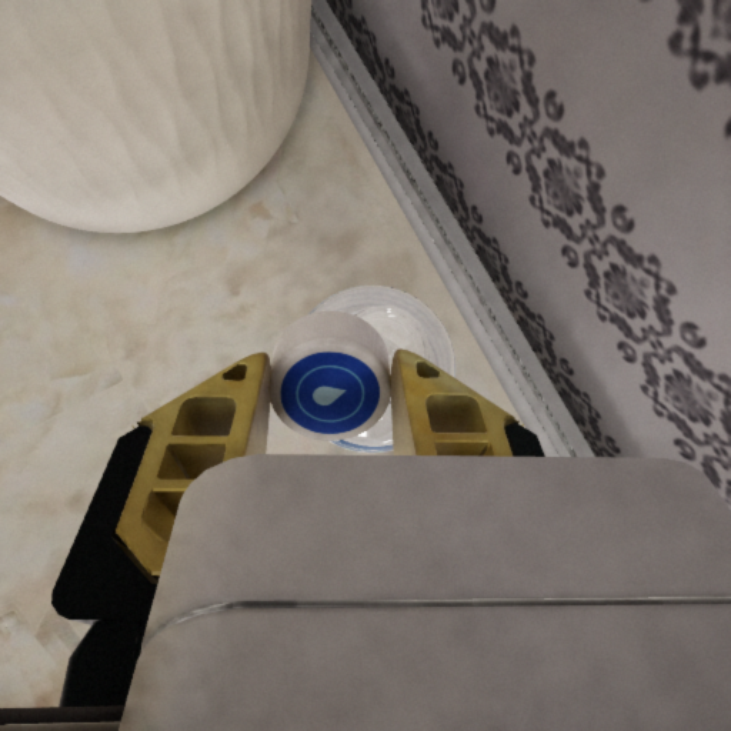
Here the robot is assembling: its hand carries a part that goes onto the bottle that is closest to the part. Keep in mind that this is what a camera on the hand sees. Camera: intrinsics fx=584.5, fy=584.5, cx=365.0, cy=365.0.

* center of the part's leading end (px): [330, 362]
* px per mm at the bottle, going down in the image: 3.4
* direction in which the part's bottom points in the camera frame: [-0.05, -0.52, 0.86]
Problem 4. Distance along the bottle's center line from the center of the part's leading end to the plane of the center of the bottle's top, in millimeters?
Hard to tell when looking along the axis: roughly 0 to 17 mm. A look from the side would help.
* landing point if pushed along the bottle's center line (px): [330, 367]
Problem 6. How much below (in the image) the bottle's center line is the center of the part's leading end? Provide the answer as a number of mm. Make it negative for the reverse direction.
5.1
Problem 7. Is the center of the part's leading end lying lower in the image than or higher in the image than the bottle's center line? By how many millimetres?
lower, 5.1 mm
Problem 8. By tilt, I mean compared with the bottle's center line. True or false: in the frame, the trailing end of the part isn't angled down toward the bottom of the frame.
False
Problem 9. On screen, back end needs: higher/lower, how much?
Higher, 37°
